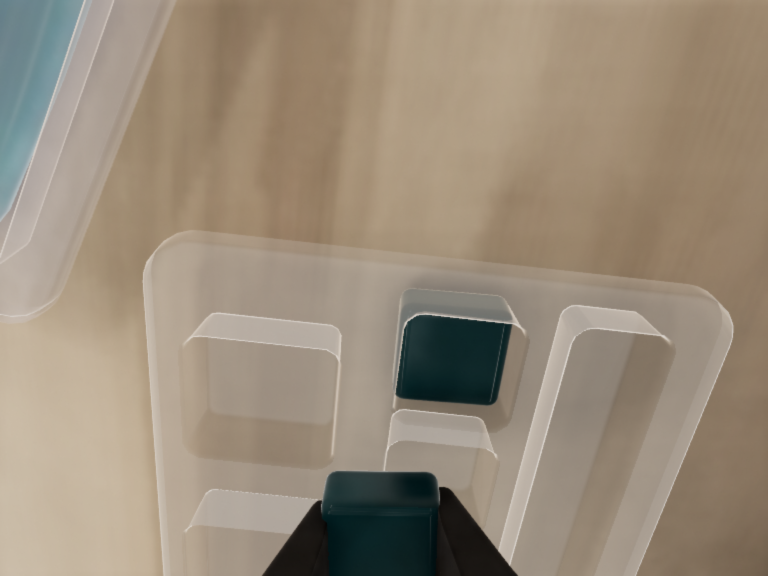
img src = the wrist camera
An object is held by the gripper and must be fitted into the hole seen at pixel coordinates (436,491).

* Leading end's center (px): (382, 508)
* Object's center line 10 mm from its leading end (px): (380, 552)
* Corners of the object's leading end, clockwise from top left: (326, 465), (437, 467), (434, 548), (331, 547)
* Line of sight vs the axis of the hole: 44°
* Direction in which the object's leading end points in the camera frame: [0.03, -0.40, 0.92]

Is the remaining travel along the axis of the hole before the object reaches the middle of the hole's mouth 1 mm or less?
No
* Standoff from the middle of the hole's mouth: 7.1 mm
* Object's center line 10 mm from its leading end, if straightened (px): (381, 552)
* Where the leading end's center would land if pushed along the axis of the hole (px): (383, 481)

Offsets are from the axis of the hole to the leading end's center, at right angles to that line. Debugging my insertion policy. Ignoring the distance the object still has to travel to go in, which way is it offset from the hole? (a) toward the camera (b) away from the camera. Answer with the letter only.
a

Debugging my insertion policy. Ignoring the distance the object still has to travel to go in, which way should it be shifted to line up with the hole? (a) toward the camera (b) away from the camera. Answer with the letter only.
b

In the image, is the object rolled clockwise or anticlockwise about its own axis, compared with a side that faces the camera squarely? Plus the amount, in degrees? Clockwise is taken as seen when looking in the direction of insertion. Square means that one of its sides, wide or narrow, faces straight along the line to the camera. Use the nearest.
2° anticlockwise

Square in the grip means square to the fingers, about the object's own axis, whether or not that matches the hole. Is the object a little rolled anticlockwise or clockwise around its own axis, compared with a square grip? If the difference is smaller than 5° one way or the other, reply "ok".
ok

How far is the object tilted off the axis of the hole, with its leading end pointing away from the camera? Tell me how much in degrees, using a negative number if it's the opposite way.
1

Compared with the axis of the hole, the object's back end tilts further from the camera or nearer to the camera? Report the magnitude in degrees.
1° nearer

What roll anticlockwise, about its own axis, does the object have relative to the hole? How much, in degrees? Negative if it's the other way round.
7

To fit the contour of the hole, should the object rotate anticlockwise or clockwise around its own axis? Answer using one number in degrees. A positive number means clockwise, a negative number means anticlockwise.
7
